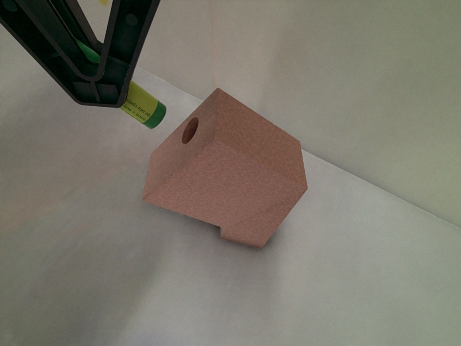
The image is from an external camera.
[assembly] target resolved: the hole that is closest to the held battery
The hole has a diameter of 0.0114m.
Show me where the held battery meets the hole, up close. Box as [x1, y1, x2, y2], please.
[100, 60, 230, 190]
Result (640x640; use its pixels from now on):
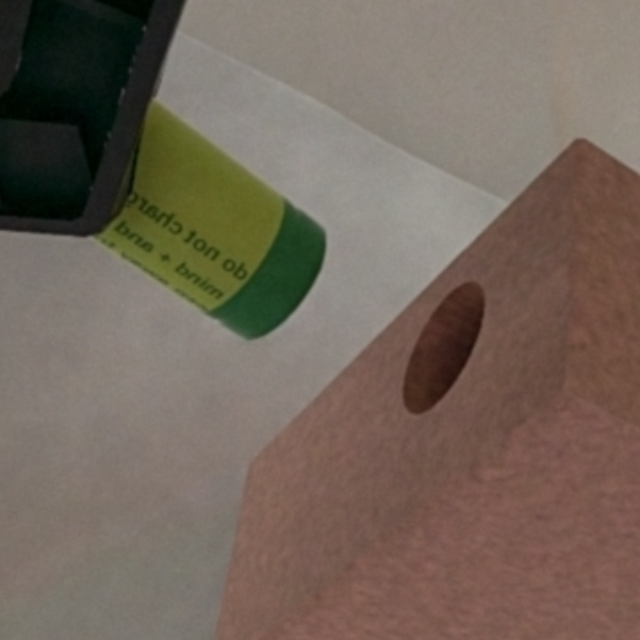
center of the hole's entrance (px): [442, 347]
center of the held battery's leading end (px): [296, 292]
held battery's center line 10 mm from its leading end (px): [183, 212]
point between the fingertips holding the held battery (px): [35, 122]
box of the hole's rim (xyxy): [402, 281, 485, 414]
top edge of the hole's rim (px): [476, 281]
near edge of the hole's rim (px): [468, 360]
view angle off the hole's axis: 68.6 degrees
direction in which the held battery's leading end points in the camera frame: [0.64, 0.45, 0.62]
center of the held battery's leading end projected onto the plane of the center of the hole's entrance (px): [429, 361]
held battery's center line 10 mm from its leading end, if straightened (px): [169, 227]

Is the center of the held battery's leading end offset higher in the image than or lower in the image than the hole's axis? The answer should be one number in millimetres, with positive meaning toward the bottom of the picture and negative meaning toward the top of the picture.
1

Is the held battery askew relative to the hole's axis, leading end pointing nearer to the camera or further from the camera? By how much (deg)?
6.1 degrees further

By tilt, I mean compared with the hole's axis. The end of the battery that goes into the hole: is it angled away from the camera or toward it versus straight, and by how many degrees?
Away from the camera, 6.1°

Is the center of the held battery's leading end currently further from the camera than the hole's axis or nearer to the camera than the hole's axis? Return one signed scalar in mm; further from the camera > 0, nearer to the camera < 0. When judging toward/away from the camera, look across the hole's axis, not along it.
1

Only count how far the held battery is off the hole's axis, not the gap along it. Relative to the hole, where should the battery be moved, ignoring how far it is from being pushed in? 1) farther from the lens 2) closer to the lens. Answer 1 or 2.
2

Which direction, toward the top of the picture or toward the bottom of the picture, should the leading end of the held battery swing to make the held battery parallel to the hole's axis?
up

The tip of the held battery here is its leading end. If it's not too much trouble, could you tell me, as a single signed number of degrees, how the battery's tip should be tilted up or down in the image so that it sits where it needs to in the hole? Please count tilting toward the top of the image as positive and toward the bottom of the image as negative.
+8.0°
